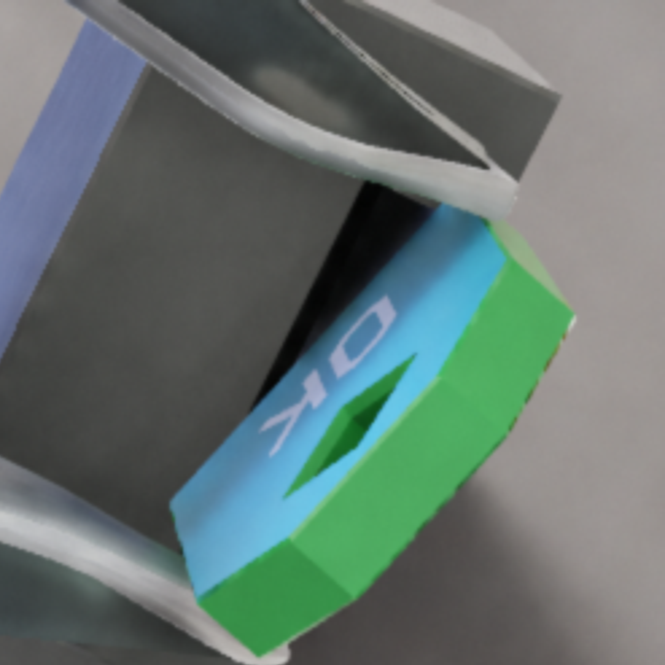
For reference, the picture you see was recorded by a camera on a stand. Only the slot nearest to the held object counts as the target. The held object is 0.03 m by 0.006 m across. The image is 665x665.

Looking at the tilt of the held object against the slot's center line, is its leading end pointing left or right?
Right
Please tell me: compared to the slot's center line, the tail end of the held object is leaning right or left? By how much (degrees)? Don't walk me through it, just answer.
4.2 deg left
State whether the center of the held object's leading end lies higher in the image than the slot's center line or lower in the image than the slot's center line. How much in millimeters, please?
7.3 mm higher
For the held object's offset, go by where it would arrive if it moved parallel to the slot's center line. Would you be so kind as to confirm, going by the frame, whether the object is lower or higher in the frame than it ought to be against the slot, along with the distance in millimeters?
Higher, 7.3 mm
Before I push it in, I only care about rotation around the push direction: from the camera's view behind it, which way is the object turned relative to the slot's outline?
Clockwise
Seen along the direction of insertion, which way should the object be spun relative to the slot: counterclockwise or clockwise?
It should be spun counterclockwise.
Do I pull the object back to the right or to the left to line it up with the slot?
right
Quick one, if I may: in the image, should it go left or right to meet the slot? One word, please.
right
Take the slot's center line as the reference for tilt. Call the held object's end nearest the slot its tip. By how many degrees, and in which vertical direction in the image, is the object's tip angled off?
1.8° down
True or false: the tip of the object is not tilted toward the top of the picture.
True
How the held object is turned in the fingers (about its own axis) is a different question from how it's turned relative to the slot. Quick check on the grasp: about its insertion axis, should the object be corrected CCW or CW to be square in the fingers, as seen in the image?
CCW
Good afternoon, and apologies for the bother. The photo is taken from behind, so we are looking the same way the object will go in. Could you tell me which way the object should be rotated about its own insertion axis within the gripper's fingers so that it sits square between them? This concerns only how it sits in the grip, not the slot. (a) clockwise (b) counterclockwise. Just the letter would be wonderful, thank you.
b
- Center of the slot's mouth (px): (313, 387)
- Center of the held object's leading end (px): (345, 371)
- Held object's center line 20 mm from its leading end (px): (370, 427)
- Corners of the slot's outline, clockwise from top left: (366, 177), (451, 217), (262, 593), (177, 554)
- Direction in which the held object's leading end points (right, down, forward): [-0.02, -0.21, 0.98]
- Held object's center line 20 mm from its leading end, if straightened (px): (392, 436)
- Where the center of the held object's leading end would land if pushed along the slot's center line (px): (285, 289)
